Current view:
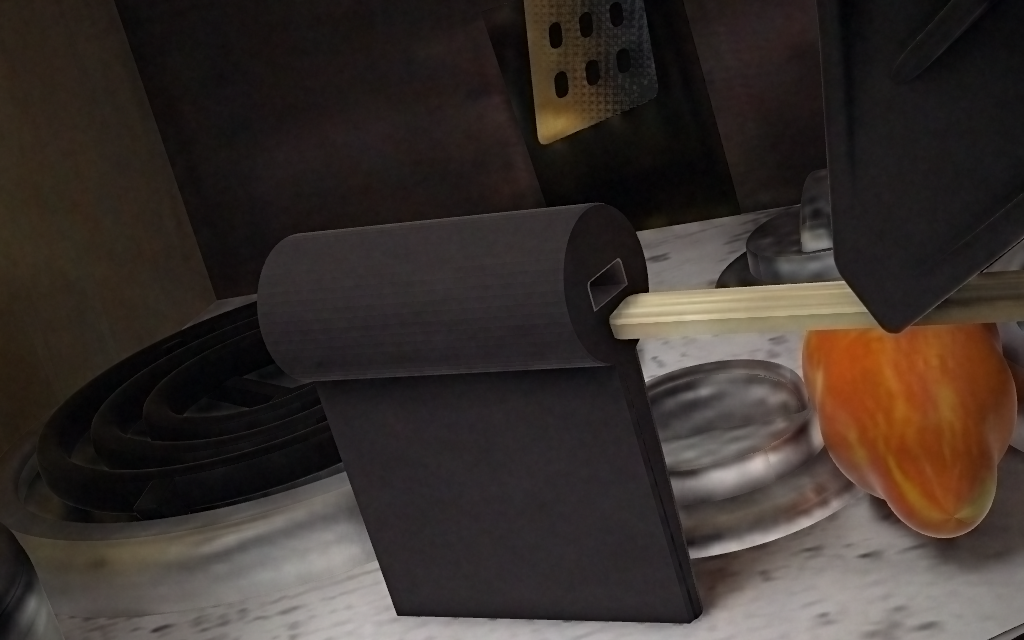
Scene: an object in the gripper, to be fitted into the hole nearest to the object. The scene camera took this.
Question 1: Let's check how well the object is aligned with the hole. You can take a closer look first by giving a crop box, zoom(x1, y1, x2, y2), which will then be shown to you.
zoom(530, 180, 790, 440)
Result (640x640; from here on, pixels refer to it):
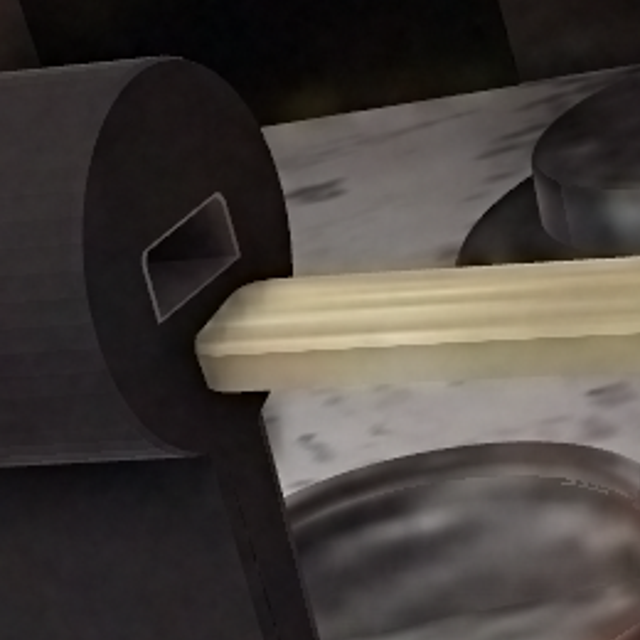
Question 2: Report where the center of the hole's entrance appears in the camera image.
(190, 255)
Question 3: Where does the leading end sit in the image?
(223, 334)
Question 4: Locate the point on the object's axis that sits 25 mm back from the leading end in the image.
(608, 313)
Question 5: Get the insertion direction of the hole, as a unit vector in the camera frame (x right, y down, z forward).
[-0.82, 0.06, 0.57]
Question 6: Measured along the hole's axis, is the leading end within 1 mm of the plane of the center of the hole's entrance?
Yes
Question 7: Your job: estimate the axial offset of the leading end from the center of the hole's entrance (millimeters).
1 mm
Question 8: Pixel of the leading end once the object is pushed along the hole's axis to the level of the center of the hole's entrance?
(213, 335)
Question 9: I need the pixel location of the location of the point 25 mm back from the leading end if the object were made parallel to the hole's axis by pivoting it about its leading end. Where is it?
(611, 308)
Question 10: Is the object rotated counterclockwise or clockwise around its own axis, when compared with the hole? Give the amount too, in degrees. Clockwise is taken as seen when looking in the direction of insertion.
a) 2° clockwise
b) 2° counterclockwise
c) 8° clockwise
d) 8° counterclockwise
d
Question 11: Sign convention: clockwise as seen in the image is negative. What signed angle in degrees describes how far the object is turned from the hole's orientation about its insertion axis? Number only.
8
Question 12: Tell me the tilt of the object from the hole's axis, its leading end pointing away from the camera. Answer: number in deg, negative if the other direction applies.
1
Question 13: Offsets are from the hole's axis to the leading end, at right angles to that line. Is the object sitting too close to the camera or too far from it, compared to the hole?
Too far
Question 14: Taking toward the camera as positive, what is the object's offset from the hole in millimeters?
-2 mm
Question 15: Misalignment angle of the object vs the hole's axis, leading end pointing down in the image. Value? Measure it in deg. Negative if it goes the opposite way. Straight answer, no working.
-1
